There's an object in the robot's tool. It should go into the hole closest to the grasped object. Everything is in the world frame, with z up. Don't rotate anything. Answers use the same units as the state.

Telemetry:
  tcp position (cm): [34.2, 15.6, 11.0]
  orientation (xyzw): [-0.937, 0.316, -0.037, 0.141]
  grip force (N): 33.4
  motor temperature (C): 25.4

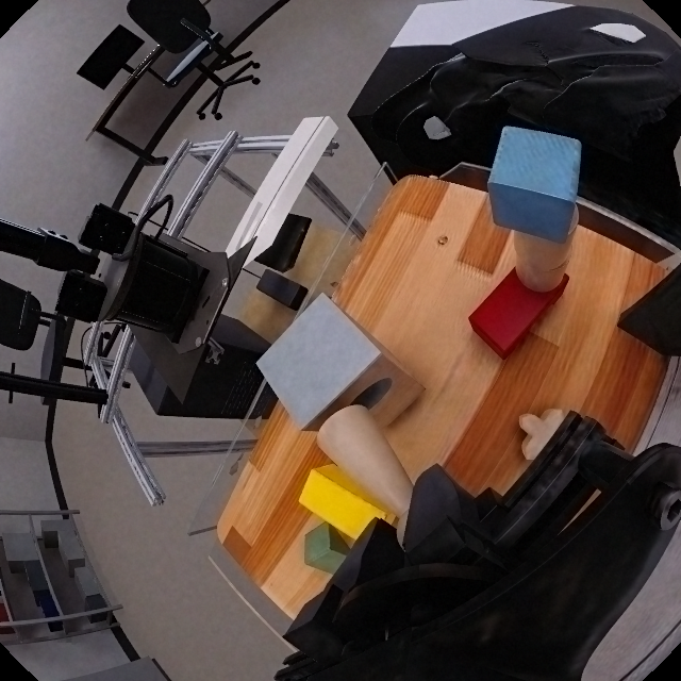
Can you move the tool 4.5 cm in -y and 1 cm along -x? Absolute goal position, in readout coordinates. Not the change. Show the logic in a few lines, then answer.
Now at [34.2, 15.6, 11.0]
Move by [-1.0, -4.5, 0.0]
x: 34.2 - 1.0 = 33.2
y: 15.6 - 4.5 = 11.1
z: 11.0 + 0.0 = 11.0
Answer: [33.2, 11.1, 11.0]
